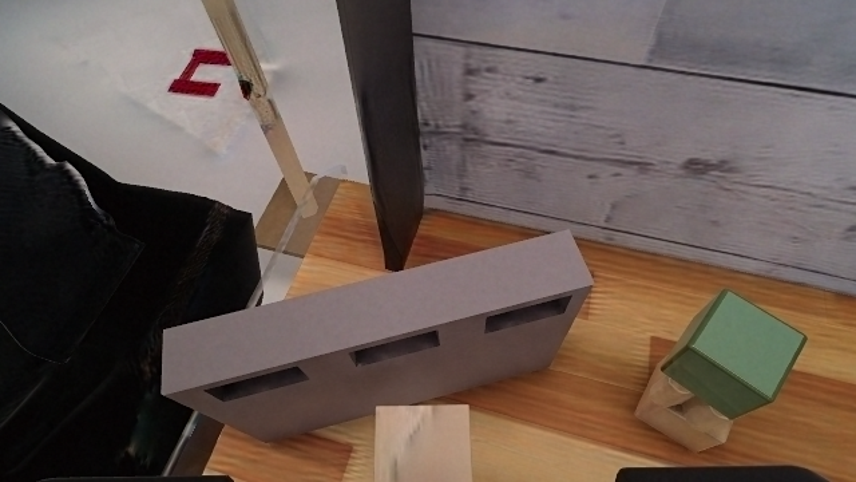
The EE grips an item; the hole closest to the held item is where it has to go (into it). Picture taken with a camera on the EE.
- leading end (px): (422, 408)
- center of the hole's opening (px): (396, 349)
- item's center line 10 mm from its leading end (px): (423, 441)
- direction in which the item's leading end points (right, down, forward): [-0.01, -0.89, 0.45]
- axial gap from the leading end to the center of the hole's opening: 21.9 mm

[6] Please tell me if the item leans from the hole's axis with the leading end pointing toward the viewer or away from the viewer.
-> toward

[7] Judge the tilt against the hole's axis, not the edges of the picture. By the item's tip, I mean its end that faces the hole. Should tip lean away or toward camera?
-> away

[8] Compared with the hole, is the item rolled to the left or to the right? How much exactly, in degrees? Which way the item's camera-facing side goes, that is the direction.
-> right, 2°

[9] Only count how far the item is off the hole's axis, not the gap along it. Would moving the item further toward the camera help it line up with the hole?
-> No

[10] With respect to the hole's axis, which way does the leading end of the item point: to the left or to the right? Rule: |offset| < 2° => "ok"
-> right

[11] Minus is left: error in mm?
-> 4.2 mm

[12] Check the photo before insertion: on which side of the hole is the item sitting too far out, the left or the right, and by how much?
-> The right, 4.2 mm
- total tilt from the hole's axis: 14°
